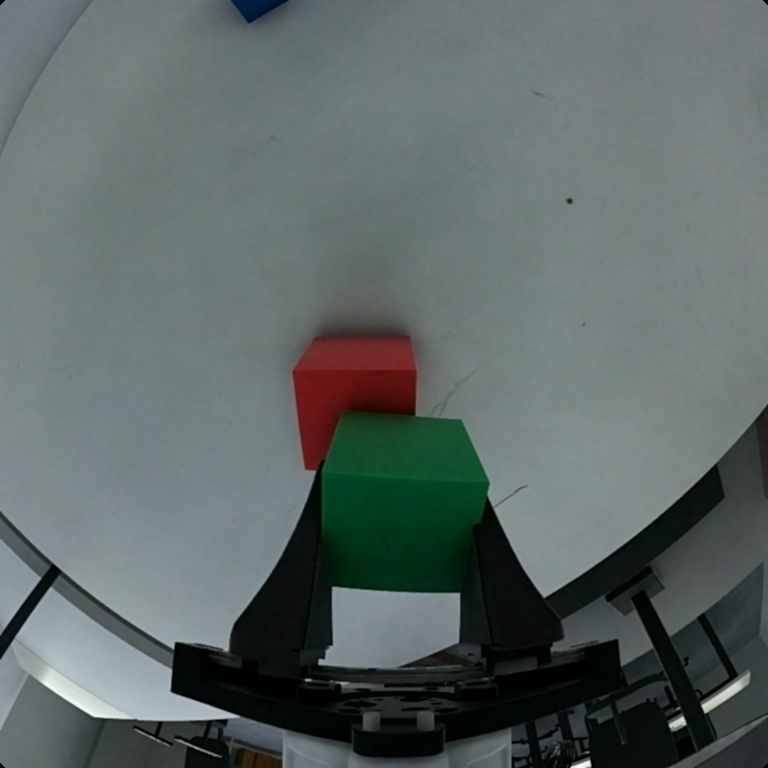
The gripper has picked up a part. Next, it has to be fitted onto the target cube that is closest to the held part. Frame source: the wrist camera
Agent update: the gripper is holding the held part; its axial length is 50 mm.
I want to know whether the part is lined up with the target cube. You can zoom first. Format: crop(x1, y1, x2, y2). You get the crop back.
crop(190, 290, 550, 650)
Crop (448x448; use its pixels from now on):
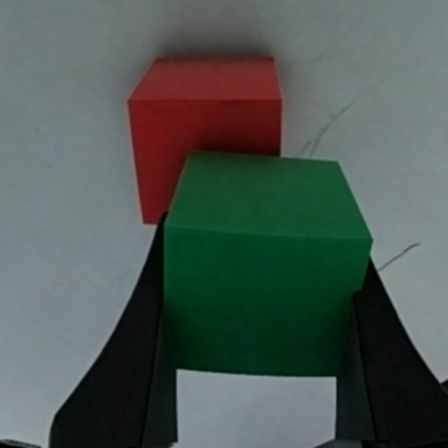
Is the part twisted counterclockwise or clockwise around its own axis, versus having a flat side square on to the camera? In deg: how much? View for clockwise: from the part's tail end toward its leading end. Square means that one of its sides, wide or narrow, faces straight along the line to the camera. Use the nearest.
Clockwise, 7 deg
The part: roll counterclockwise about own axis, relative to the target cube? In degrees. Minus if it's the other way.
-5
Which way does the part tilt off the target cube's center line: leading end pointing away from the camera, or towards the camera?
Away
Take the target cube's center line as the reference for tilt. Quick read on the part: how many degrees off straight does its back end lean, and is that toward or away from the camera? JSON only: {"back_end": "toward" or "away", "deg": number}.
{"back_end": "toward", "deg": 6}
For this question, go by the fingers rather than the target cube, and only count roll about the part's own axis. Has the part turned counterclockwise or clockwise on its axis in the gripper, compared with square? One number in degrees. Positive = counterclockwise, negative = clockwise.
-5
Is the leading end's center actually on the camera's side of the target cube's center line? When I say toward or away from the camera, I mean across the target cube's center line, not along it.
No
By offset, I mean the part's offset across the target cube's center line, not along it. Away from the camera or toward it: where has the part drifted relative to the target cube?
Away from it
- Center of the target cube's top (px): [206, 167]
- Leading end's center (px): [257, 220]
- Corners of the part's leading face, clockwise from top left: [189, 149], [338, 160], [316, 279], [185, 270]
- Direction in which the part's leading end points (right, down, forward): [0.02, -0.29, 0.96]
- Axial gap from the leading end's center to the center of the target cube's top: 3.9 mm
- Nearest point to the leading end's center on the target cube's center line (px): [205, 173]
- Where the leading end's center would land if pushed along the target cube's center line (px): [257, 213]
